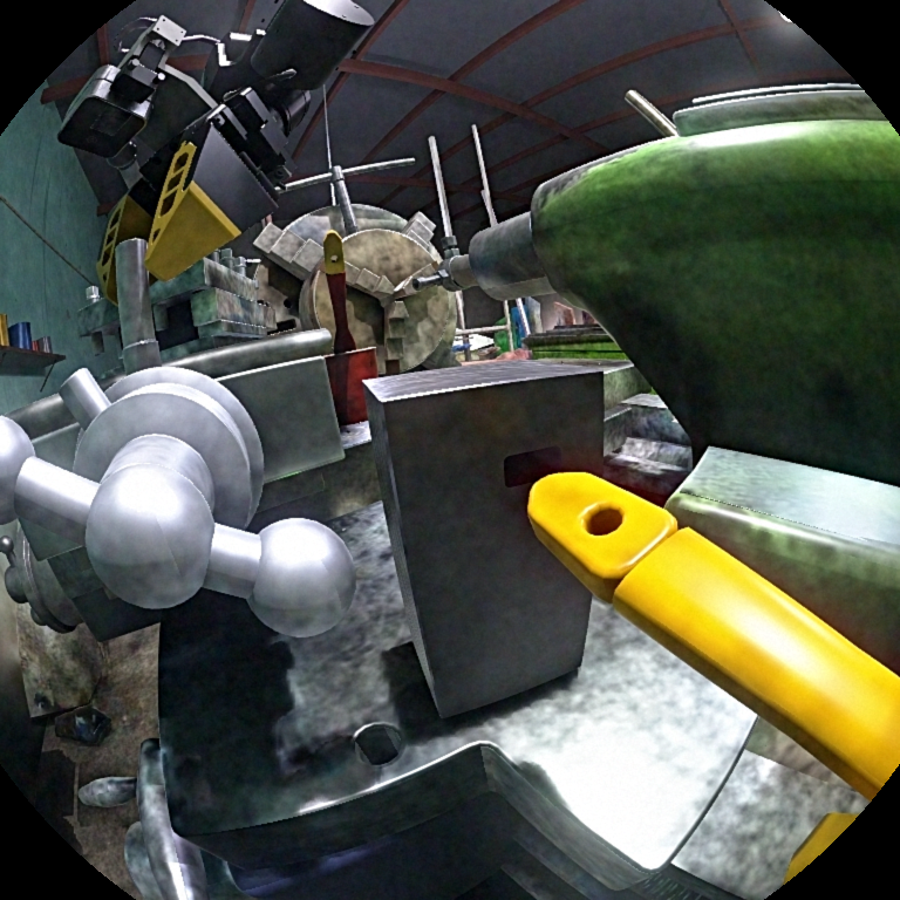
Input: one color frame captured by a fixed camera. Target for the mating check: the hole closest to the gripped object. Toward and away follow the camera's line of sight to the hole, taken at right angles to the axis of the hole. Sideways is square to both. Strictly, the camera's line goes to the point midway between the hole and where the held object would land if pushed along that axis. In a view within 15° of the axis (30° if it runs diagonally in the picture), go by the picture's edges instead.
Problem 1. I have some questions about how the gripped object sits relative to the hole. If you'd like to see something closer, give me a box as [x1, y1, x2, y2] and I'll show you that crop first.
[310, 290, 770, 750]
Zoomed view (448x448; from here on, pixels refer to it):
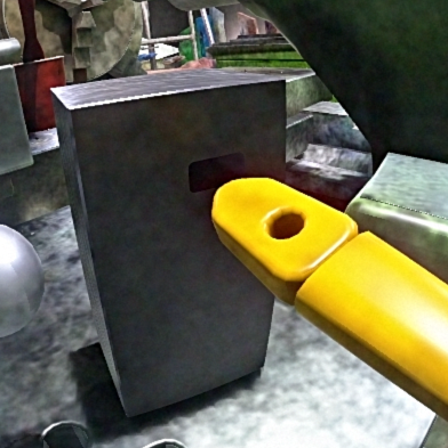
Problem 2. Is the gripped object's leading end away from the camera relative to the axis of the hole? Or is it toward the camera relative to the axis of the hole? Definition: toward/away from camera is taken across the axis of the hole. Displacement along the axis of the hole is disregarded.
Toward
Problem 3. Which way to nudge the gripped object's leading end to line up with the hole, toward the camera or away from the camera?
Away
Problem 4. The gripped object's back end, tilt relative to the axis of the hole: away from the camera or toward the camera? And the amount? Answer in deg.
Away, 1°
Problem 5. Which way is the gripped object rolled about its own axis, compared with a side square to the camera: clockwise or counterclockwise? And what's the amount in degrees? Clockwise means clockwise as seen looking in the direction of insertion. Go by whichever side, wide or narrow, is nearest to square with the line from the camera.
Clockwise, 29°
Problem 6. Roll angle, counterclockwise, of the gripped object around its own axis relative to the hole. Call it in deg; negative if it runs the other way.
19
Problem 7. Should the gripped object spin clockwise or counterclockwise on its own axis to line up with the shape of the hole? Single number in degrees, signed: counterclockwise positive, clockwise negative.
-19
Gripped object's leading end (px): [227, 196]
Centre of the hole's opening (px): [217, 172]
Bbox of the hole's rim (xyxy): [187, 151, 244, 193]
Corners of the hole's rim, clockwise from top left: [187, 163], [244, 151], [244, 180], [189, 193]
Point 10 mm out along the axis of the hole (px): [241, 186]
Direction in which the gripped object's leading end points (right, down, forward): [-0.31, -0.27, 0.91]
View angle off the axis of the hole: 35°
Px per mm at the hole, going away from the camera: 3.6
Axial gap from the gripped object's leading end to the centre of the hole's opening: 16.6 mm
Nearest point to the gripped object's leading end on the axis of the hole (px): [260, 198]
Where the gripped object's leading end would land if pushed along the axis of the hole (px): [188, 169]
